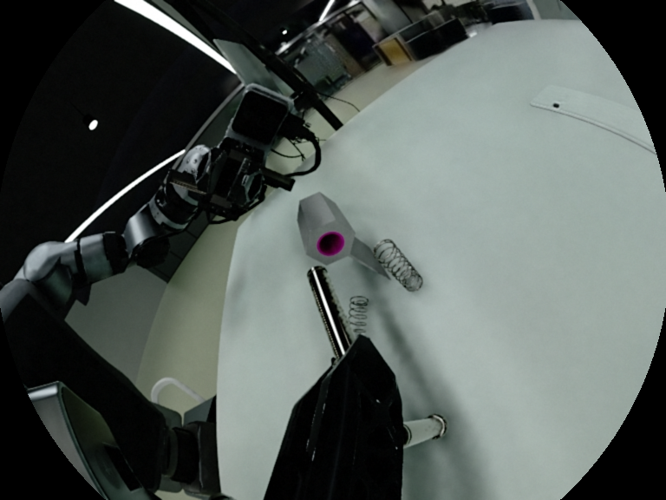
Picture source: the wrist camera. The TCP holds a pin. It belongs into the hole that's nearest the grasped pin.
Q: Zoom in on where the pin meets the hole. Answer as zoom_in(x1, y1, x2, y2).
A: zoom_in(250, 210, 390, 350)
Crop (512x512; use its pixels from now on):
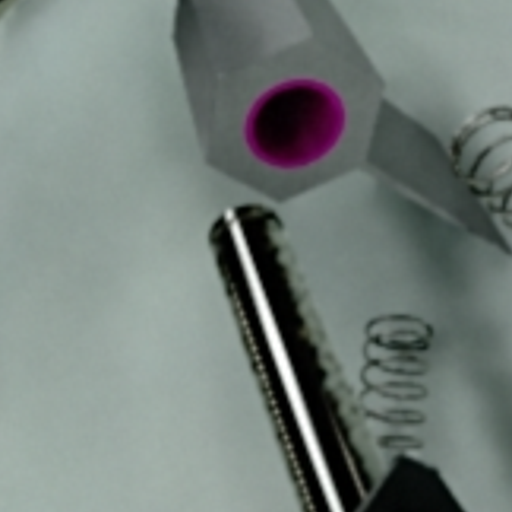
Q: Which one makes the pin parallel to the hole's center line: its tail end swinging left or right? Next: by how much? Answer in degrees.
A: 2.0° left
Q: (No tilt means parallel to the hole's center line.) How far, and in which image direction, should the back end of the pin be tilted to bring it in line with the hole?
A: 2.0° to the left
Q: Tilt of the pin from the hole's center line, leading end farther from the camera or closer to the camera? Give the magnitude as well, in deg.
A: 7.9° closer
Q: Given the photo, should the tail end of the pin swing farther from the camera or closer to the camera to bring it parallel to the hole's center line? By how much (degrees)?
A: 7.9° closer
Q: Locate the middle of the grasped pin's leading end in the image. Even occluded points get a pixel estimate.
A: (243, 229)
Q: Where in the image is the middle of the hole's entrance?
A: (295, 124)
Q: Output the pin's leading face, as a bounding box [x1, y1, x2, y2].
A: [206, 201, 280, 256]
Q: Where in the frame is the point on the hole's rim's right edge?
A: (336, 109)
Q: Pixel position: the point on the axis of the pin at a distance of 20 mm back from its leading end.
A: (281, 328)
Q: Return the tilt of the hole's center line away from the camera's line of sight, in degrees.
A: 35.1
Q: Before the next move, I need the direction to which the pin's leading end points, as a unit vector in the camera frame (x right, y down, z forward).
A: [-0.31, -0.63, 0.71]
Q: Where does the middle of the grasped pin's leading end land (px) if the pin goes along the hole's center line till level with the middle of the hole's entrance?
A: (218, 143)
